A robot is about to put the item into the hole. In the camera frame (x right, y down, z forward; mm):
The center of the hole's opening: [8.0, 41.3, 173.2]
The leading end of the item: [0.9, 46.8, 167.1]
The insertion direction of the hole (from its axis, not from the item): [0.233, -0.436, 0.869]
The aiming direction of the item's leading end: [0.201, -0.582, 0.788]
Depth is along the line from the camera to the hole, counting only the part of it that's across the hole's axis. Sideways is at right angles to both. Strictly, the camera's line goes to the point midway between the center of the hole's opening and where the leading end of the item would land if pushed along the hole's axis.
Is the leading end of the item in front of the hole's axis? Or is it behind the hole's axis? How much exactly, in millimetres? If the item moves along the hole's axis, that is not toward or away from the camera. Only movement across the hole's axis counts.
behind, 3.3 mm

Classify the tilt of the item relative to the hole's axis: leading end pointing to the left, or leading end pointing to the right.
left

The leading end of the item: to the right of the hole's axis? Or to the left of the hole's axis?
left

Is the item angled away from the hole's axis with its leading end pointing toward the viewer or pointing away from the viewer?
toward
